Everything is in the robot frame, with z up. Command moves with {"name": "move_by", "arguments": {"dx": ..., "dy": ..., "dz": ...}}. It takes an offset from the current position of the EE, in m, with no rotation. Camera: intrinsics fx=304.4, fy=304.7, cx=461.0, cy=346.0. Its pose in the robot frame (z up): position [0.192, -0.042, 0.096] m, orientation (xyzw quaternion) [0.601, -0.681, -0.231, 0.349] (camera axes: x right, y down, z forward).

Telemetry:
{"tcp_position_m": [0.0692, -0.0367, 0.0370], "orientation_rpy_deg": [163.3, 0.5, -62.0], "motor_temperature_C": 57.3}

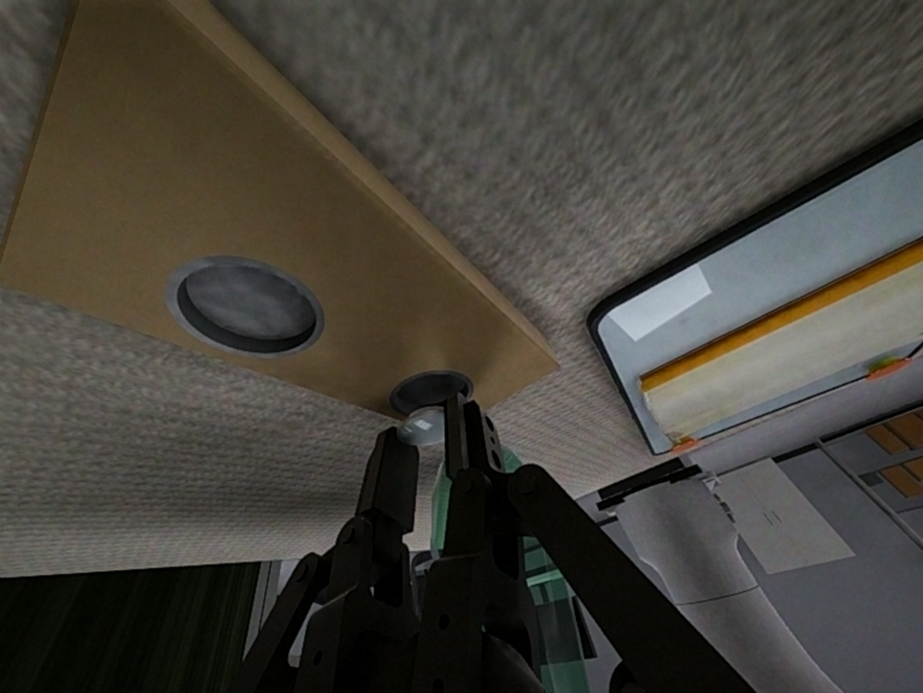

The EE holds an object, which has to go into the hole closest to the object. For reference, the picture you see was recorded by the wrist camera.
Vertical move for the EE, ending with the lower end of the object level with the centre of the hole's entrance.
{"name": "move_by", "arguments": {"dx": 0.0000, "dy": 0.0000, "dz": -0.0091}}
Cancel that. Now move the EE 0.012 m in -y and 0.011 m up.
{"name": "move_by", "arguments": {"dx": 0.0000, "dy": -0.0120, "dz": 0.0110}}
